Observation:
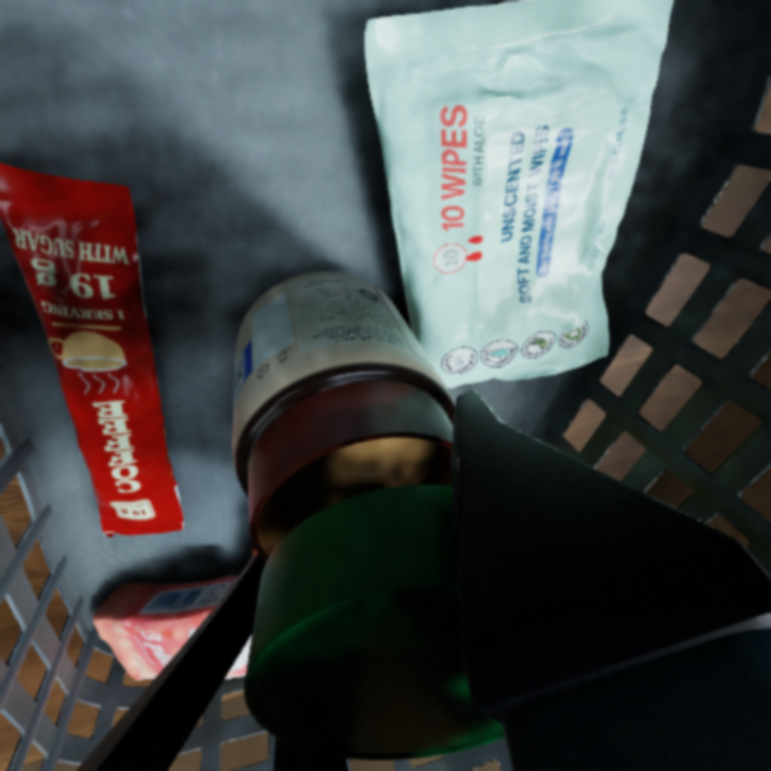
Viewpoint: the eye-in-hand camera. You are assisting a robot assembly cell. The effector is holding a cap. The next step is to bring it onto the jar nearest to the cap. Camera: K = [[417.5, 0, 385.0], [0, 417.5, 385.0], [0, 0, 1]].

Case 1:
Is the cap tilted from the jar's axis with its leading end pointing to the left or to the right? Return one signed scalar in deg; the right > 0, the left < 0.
9
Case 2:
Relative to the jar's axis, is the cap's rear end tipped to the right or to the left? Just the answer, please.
left
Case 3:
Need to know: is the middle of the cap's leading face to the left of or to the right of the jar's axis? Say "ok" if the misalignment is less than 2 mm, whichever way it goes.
right
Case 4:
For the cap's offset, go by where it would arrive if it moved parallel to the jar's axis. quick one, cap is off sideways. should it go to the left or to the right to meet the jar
to the left
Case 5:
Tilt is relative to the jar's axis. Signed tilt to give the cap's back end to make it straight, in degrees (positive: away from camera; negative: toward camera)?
+10°
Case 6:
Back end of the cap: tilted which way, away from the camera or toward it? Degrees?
Toward the camera, 10°
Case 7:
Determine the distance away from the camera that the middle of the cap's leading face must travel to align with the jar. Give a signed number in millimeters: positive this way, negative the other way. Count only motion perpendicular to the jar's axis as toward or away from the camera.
-5.1
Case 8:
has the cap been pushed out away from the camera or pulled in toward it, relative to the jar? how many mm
pushed out away from the camera, 5.1 mm
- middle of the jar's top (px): [370, 515]
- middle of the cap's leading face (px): [409, 590]
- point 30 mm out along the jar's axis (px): [405, 640]
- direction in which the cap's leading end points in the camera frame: [-0.08, -0.51, 0.85]
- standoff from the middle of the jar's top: 18.8 mm
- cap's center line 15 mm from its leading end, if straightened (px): [431, 661]
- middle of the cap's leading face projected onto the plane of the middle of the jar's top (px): [387, 521]
